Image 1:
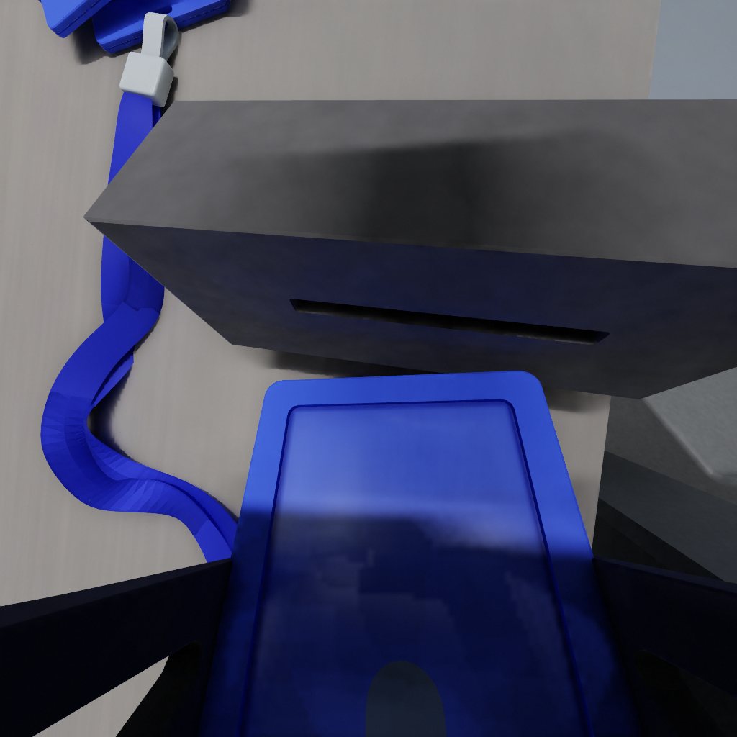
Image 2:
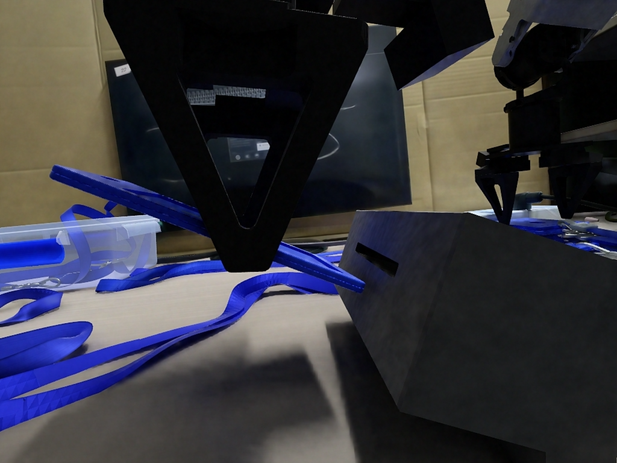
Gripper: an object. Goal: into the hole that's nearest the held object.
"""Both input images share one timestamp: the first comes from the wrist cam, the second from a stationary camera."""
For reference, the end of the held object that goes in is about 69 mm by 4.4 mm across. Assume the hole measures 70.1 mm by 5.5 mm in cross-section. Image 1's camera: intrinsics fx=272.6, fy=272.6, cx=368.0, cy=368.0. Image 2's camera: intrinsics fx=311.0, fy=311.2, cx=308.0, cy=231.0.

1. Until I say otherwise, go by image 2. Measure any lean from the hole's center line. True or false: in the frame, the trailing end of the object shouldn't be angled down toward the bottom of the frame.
False
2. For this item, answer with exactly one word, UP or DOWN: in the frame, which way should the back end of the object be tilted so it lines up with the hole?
DOWN
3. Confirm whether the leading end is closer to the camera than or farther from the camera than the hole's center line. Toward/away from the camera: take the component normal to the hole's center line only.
farther
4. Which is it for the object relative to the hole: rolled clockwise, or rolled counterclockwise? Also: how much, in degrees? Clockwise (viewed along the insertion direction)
counterclockwise, 3°
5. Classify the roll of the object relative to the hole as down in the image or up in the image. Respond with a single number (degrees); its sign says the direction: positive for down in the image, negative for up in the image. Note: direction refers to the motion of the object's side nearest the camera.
-3
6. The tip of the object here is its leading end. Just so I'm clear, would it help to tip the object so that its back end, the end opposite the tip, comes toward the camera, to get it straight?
No
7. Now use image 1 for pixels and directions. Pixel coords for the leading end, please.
(394, 378)
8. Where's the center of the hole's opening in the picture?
(435, 320)
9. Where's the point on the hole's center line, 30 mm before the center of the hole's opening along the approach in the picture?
(421, 455)
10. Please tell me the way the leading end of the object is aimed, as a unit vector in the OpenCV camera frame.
[0.02, -0.88, 0.47]
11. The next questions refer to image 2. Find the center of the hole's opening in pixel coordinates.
(371, 255)
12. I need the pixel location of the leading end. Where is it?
(338, 272)
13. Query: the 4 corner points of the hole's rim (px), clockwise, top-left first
(357, 242), (399, 263), (394, 278), (354, 251)
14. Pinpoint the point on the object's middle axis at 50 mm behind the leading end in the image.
(239, 234)
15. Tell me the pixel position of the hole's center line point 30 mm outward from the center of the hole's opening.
(308, 236)
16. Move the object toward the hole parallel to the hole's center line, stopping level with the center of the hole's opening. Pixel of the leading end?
(359, 278)
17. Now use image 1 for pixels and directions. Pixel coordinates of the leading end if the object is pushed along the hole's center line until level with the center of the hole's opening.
(400, 342)
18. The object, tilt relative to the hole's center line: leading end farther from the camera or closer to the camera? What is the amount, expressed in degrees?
farther, 5°
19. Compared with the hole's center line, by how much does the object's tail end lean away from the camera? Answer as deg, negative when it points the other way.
-5
